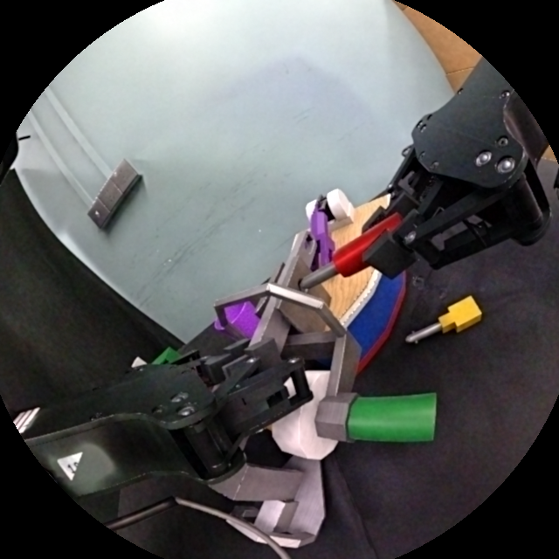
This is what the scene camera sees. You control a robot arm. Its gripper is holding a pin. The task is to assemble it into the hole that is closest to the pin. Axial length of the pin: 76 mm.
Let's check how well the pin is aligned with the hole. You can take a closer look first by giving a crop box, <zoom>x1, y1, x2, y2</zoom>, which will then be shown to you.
<zoom>270, 250, 370, 350</zoom>
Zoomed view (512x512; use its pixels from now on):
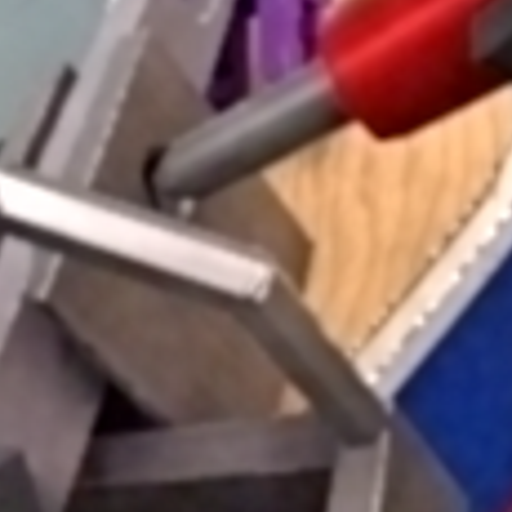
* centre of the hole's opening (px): (167, 184)
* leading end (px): (165, 185)
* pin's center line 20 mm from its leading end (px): (278, 123)
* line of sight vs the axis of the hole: 56.6°
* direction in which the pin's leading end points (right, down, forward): [-0.60, 0.39, 0.70]
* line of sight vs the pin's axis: 49.9°
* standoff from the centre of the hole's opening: 4.1 mm
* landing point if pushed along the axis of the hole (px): (140, 192)

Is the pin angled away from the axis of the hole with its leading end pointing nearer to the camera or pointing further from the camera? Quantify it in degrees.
7.3° further

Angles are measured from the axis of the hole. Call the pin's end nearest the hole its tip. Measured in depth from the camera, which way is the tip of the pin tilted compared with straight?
Away from the camera

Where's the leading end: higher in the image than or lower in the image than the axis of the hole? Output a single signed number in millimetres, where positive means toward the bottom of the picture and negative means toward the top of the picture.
0.0

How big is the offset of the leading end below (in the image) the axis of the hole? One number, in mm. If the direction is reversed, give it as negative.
0.0

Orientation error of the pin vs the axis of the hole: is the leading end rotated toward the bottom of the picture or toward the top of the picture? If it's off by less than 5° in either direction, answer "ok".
down

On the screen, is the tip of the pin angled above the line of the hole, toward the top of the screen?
No

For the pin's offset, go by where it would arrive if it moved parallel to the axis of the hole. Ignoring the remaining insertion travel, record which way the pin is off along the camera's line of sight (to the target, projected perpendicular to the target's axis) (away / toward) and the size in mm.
Toward, 6.7 mm
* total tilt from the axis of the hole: 12.3°
